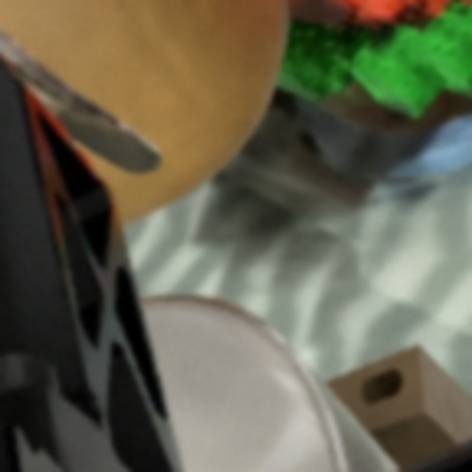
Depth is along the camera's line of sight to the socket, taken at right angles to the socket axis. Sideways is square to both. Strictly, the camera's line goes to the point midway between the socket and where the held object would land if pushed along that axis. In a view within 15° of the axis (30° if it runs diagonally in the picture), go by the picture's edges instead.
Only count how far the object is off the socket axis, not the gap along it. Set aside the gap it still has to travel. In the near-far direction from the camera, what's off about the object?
It's too near the camera.
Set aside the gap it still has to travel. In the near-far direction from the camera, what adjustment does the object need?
Move it farther from the camera.
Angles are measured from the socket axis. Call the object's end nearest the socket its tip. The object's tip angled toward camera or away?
away
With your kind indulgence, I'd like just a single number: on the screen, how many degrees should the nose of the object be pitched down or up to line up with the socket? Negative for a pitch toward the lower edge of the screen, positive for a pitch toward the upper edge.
-5°
